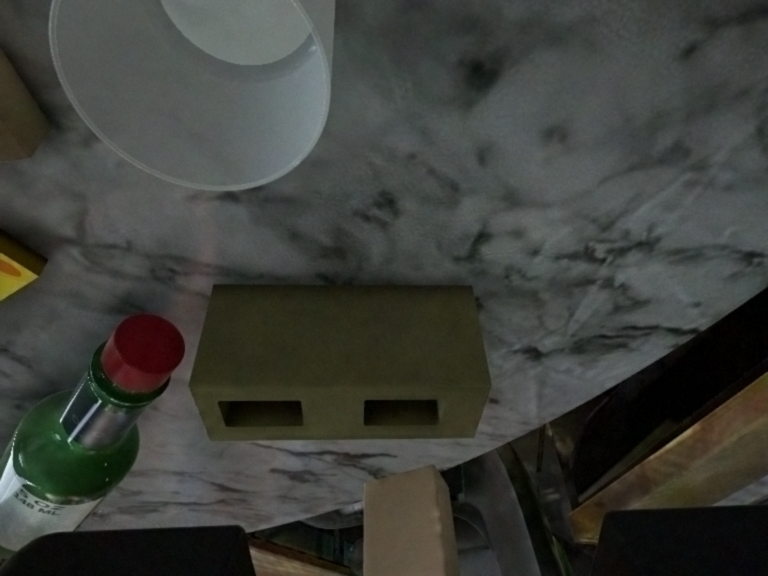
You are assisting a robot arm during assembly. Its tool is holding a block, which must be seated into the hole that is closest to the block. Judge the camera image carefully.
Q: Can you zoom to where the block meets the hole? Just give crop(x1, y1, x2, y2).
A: crop(290, 326, 540, 576)
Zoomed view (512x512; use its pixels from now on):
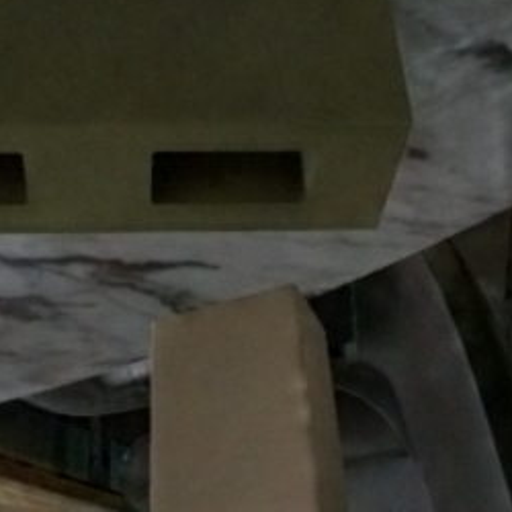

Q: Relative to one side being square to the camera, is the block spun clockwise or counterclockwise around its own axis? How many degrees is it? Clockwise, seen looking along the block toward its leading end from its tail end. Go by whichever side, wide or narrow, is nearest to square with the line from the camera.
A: counterclockwise, 20°

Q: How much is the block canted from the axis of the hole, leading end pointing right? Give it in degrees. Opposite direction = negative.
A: 0

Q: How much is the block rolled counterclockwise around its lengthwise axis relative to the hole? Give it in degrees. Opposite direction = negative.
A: 25

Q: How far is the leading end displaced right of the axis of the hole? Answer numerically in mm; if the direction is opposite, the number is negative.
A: -0.5

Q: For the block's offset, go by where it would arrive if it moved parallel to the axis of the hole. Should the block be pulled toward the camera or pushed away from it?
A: pulled

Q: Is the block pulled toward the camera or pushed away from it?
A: pushed

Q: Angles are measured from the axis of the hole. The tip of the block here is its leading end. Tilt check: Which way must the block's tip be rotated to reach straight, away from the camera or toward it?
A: The tip must be rotated 10° toward the camera.

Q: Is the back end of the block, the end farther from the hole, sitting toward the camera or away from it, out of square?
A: Toward the camera
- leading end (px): (238, 324)
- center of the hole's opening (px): (232, 178)
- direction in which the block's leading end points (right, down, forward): [-0.02, -0.61, 0.80]
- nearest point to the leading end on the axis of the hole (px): (239, 284)
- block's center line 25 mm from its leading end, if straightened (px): (249, 489)
